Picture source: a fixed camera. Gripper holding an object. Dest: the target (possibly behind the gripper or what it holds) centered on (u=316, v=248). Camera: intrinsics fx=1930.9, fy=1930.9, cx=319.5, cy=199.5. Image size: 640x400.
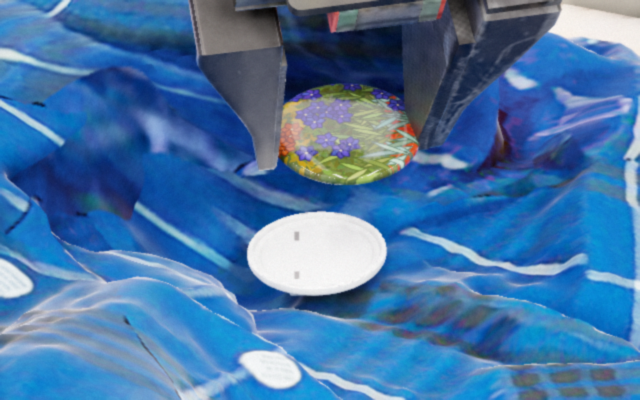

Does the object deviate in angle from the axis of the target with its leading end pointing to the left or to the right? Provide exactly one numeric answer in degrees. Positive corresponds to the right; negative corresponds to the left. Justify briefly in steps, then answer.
Leading end at (345, 136)
10 mm back along its center line: (346, 109)
If it were straight, that would be at (344, 106)
The difference has a component of 1.3 px to the right
At about 3.49 px/mm, that's 1.3 / 3.49 = 0.4 mm
Its rear end leans asin(0.4 / 10) = 2° that way, so its leading end points to the left
Answer: -2
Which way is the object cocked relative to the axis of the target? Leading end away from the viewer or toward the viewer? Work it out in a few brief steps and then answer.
Leading end at (345, 136)
10 mm back along its center line: (346, 109)
If it were straight, that would be at (344, 106)
The difference has a component of 3.0 px toward the viewer
At about 1.72 px/mm, that's 3.0 / 1.72 = 1.7 mm
Its rear end leans asin(1.7 / 10) = 10° that way, so its leading end points away from the viewer
Answer: away
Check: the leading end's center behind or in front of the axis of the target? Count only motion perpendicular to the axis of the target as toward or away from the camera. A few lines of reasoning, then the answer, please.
Leading end at (345, 136), target at (316, 248)
Gap along the axis ≈ 37.0 mm
Pushed straight on, it lands at (350, 243)
Its miss has a component of 3.6 px away from the viewer
Scale that way ≈ 1.85 px/mm
Offset = 3.6 / 1.85 = 1.9 mm
Answer: behind
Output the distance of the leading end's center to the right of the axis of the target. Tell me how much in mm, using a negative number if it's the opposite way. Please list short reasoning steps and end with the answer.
Leading end at (345, 136), target at (316, 248)
Gap along the axis ≈ 37.0 mm
Pushed straight on, it lands at (350, 243)
Its miss has a component of 34.4 px to the right
Scale that way ≈ 3.34 px/mm
Offset = 34.4 / 3.34 = 10.3 mm
Answer: 10.3
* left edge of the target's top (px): (246, 251)
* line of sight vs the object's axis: 50°
